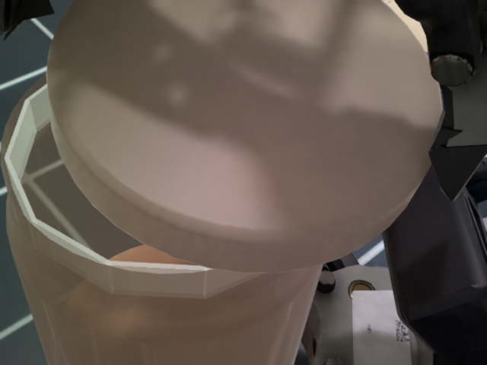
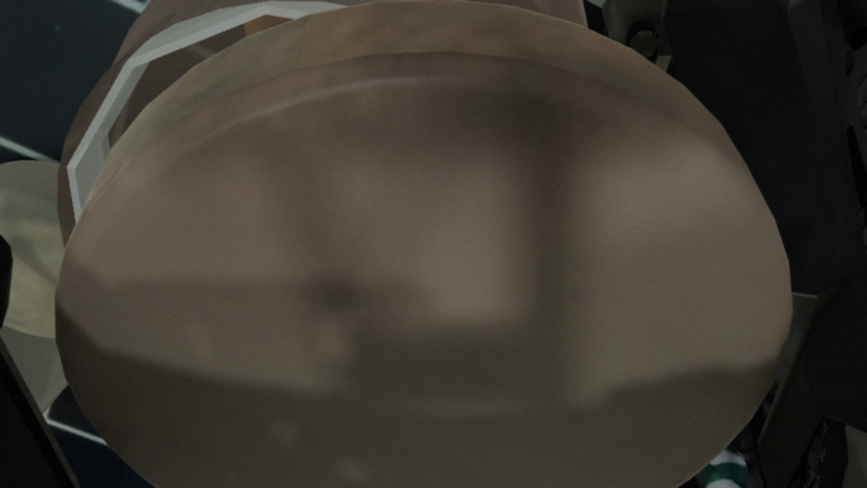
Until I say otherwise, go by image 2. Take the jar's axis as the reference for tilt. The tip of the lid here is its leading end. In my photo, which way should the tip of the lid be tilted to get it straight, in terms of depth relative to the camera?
Away from the camera
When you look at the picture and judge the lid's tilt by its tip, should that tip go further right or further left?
The tip should go further right.
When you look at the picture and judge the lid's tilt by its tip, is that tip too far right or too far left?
The tip is too far left.
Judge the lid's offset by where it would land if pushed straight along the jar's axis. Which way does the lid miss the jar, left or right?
right
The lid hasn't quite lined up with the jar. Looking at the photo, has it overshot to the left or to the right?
It has overshot to the right.
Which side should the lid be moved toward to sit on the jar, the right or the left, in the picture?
left
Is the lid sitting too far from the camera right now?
No
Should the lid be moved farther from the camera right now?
Yes
